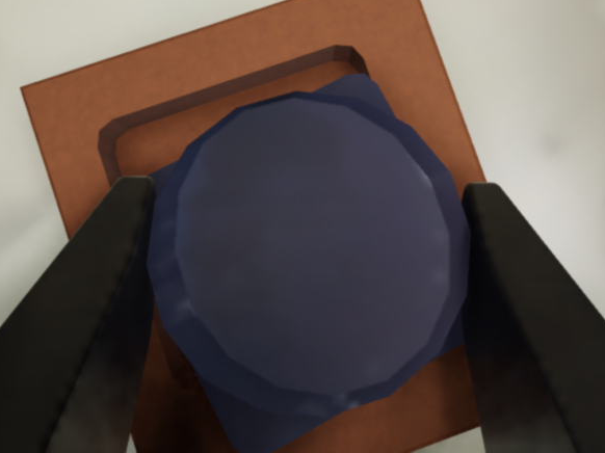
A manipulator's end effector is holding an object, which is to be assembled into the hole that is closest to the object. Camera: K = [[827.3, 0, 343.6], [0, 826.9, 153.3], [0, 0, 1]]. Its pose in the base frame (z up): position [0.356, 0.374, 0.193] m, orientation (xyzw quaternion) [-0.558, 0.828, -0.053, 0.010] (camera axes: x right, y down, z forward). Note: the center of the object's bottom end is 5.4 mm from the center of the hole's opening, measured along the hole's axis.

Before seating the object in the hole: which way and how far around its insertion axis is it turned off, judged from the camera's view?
counterclockwise 9°
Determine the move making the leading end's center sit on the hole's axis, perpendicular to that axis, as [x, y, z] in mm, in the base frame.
[8.4, 2.9, 0.0]
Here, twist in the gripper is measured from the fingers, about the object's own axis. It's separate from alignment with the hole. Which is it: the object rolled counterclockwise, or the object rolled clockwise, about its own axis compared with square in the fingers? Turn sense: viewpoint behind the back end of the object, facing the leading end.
counterclockwise
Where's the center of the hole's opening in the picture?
(270, 213)
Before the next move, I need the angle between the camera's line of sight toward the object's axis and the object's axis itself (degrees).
4
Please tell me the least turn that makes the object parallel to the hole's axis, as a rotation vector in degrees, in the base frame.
[-3, -4, 0]
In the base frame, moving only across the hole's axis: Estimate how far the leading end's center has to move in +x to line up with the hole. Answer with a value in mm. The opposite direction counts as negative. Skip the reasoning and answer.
8.4
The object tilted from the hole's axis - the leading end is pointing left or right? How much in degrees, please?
1° left
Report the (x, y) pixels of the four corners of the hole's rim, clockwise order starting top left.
(90, 126), (356, 37), (450, 300), (179, 398)
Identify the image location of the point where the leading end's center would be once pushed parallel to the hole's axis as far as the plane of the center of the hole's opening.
(307, 256)
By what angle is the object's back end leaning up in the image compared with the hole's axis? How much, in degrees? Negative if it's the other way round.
5
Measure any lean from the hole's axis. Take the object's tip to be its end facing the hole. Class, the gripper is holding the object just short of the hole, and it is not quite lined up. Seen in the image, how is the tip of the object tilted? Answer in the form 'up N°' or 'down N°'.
down 5°
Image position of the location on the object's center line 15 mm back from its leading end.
(310, 250)
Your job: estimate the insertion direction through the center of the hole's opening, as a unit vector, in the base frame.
[0.00, 0.00, -1.00]
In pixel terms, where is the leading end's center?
(307, 257)
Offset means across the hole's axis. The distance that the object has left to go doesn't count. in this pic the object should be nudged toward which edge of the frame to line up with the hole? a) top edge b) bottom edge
a
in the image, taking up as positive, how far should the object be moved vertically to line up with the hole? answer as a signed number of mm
+6.6 mm
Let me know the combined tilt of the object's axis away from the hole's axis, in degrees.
5
